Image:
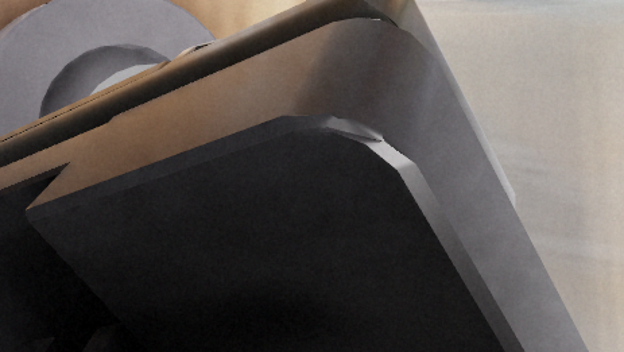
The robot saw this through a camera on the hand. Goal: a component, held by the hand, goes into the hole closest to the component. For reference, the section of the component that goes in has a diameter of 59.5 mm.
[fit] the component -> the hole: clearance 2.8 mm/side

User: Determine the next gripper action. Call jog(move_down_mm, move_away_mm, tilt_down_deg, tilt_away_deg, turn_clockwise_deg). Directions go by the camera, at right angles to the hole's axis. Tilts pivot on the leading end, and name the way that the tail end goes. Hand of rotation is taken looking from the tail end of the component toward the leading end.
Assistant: jog(-5.2, -3.6, 1, 1, 0)
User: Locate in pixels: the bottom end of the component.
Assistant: (154, 143)
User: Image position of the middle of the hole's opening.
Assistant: (125, 124)
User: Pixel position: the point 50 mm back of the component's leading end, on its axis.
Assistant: (215, 152)
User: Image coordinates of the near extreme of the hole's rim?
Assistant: (40, 107)
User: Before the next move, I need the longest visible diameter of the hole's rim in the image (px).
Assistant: 165 px
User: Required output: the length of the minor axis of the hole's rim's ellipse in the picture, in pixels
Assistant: 158 px
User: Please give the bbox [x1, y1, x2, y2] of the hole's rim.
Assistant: [37, 43, 199, 205]
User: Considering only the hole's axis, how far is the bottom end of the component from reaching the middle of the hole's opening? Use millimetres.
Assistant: 24.4 mm
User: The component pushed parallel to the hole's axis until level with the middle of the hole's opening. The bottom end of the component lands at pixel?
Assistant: (130, 138)
